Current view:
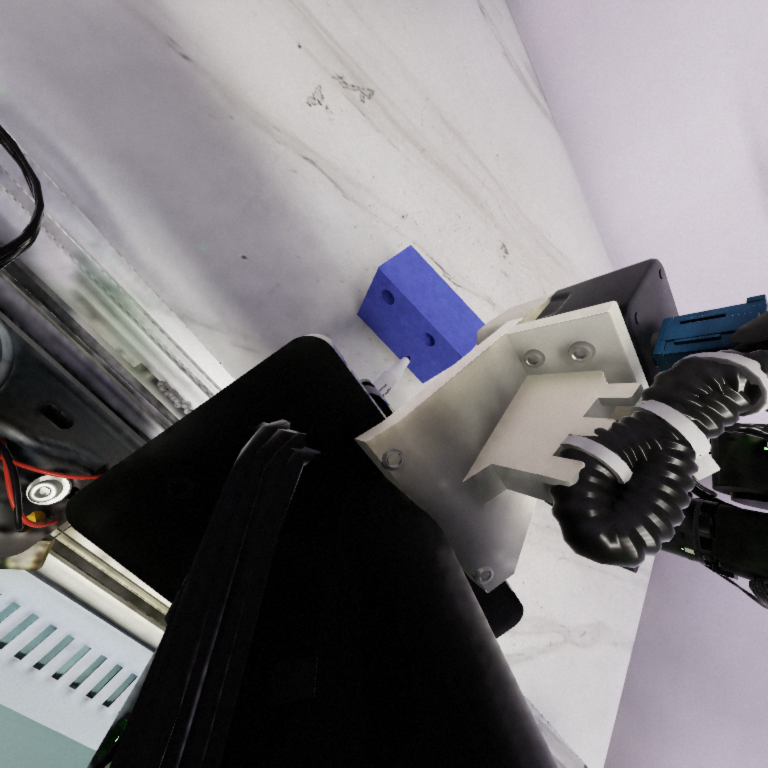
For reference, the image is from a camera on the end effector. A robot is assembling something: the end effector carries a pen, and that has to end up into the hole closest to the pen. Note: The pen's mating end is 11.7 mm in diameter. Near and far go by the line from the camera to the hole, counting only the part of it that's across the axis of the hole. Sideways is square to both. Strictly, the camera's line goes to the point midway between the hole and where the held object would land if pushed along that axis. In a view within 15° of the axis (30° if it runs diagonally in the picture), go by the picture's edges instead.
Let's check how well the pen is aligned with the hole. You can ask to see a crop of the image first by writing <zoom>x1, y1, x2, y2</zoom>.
<zoom>350, 320, 450, 420</zoom>
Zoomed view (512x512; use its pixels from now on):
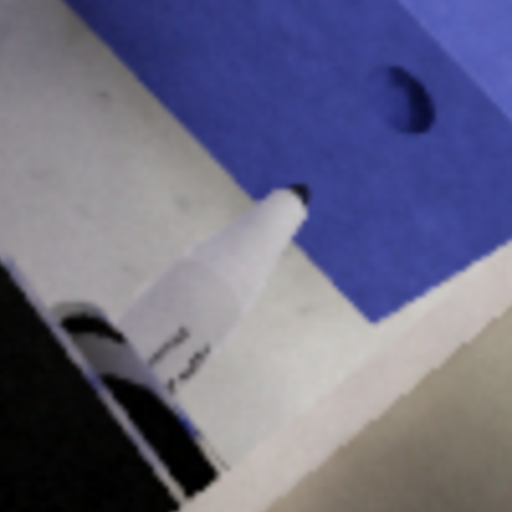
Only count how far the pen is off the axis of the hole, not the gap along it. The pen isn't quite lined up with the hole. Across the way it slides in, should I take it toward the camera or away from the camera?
toward
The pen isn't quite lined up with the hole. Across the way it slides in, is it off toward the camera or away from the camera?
away
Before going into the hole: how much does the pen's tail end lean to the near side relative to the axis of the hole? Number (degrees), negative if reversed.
7.1
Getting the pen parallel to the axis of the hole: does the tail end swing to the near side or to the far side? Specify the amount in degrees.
far side, 7.1°
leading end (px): (307,186)
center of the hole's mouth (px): (398,100)
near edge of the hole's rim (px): (418,80)
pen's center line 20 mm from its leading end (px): (231,265)
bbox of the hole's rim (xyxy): [364, 64, 434, 134]
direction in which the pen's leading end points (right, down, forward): [0.58, -0.61, 0.54]
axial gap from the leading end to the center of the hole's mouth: 21.4 mm
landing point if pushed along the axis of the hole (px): (391,105)
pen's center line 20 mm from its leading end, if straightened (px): (221,270)
